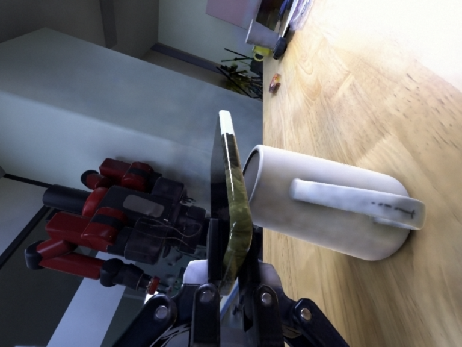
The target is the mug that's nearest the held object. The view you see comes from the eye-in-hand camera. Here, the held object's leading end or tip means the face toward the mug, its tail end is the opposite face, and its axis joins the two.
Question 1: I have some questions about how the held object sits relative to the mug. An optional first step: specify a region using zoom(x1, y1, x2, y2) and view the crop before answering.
zoom(50, 97, 300, 347)
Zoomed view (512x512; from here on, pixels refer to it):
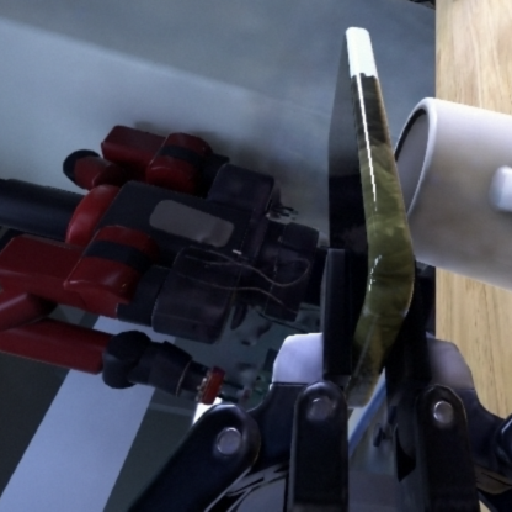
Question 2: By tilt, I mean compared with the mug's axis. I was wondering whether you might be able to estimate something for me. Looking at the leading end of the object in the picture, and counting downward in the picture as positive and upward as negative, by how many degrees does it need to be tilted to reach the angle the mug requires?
+11°
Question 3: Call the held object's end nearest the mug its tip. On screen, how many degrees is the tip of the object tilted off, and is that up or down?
11°, up
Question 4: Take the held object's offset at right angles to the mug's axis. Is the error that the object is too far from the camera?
No
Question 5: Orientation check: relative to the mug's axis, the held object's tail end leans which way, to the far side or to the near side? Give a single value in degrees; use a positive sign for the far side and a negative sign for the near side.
-2
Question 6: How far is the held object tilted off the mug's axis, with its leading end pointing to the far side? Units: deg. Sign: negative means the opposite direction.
2
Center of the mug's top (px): (402, 172)
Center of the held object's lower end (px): (369, 179)
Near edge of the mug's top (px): (423, 176)
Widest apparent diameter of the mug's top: 157 px
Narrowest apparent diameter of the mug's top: 35 px
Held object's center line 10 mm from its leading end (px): (345, 177)
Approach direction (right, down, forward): [0.95, 0.27, 0.14]
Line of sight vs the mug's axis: 77°
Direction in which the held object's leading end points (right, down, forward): [0.98, 0.09, 0.18]
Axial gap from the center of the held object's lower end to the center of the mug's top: 1.49 cm
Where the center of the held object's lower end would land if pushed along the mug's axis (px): (404, 189)
